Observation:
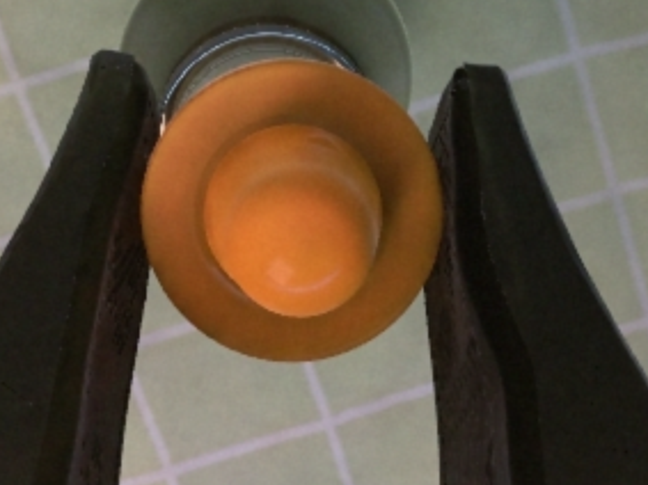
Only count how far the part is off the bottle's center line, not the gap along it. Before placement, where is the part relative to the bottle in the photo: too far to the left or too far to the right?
It's too far to the right.
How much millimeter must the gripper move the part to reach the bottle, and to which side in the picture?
2 mm to the left
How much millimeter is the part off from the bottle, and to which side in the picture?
2 mm to the right
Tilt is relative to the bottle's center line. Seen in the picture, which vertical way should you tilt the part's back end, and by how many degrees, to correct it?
Down, 11°
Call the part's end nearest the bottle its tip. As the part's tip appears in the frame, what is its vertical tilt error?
Tip tilted down
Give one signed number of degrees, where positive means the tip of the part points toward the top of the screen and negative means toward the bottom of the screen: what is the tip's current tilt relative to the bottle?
-11
